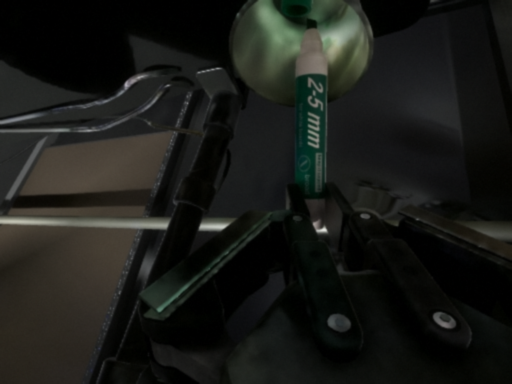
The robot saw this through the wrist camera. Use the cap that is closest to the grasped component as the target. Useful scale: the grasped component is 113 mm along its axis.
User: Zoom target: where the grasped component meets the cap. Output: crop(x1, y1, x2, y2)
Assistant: crop(240, 0, 340, 100)
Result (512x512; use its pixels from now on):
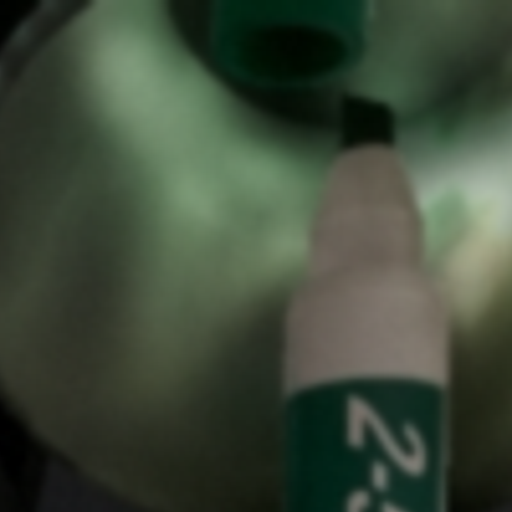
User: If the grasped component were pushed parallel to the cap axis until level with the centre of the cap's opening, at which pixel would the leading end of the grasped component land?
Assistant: (365,37)
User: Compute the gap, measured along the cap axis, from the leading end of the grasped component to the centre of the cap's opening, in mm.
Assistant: 5.5
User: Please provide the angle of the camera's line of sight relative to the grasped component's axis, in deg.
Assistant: 66
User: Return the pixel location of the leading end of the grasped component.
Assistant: (362,94)
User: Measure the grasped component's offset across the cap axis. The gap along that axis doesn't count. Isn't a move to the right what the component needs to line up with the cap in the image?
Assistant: No
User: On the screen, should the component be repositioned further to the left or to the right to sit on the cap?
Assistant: It should be repositioned further to the left.
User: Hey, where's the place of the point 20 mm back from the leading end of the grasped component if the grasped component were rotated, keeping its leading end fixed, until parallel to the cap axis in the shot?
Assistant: (349,296)
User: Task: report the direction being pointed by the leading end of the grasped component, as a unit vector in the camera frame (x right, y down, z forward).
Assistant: [-0.01, -0.99, -0.10]
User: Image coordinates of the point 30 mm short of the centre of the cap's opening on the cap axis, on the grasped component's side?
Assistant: (271,348)
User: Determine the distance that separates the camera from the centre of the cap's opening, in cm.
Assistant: 19.2 cm
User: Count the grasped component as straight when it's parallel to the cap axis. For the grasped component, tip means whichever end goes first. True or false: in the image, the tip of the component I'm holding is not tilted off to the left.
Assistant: False
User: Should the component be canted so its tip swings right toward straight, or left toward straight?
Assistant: Right
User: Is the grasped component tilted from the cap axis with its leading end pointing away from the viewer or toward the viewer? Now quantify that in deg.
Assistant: 1° away
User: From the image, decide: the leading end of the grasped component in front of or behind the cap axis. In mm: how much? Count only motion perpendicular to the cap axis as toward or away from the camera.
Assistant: 3.4 mm in front
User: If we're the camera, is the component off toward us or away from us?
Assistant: toward us
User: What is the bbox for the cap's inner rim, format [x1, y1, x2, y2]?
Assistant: [230, 24, 347, 80]
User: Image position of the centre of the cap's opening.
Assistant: (288,53)
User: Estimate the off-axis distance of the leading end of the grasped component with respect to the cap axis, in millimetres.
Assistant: 8.6
